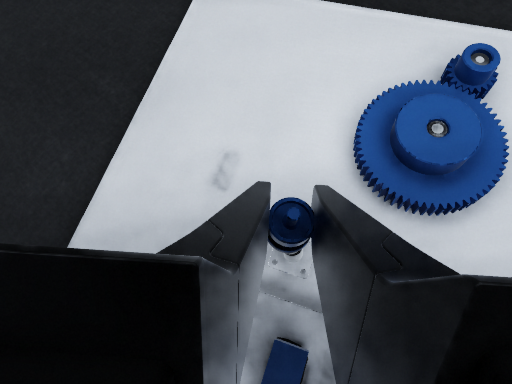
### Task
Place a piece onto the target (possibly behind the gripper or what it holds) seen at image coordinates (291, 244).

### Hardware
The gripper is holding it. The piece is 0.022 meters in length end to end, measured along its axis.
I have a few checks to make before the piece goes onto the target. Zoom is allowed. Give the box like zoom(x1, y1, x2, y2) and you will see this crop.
zoom(240, 160, 350, 270)
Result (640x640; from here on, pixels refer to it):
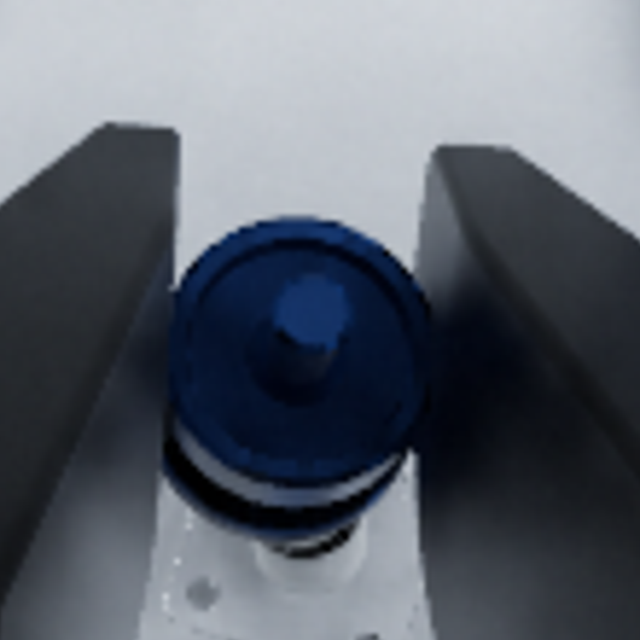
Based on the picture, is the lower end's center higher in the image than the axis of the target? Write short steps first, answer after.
Lower end at (278, 410), target at (302, 494)
Gap along the axis ≈ 29.7 mm
Pushed straight on, it lands at (297, 522)
Its miss has a component of 27.9 px down in the image
Scale that way ≈ 14.82 px/mm
Offset = 27.9 / 14.82 = 1.9 mm
Final answer: No
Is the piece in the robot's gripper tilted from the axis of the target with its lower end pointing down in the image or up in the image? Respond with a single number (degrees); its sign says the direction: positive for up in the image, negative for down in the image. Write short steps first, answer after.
Lower end at (278, 410)
20 mm back along its center line: (309, 323)
If it were straight, that would be at (258, 298)
The difference has a component of 24.9 px down in the image
At about 21.14 px/mm, that's 24.9 / 21.14 = 1.2 mm
Its back end leans asin(1.2 / 20) = 3° that way, so its lower end points up in the image
Final answer: 3
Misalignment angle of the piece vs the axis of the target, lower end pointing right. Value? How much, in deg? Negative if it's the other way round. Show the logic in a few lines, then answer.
Lower end at (278, 410)
20 mm back along its center line: (309, 323)
If it were straight, that would be at (258, 298)
The difference has a component of 50.1 px right
At about 22.16 px/mm, that's 50.1 / 22.16 = 2.3 mm
Its back end leans asin(2.3 / 20) = 7° that way, so its lower end points left
Final answer: -7
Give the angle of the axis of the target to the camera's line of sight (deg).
13
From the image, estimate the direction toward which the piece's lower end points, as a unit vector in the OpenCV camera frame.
[0.01, 0.29, 0.96]
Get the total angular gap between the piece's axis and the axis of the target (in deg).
7
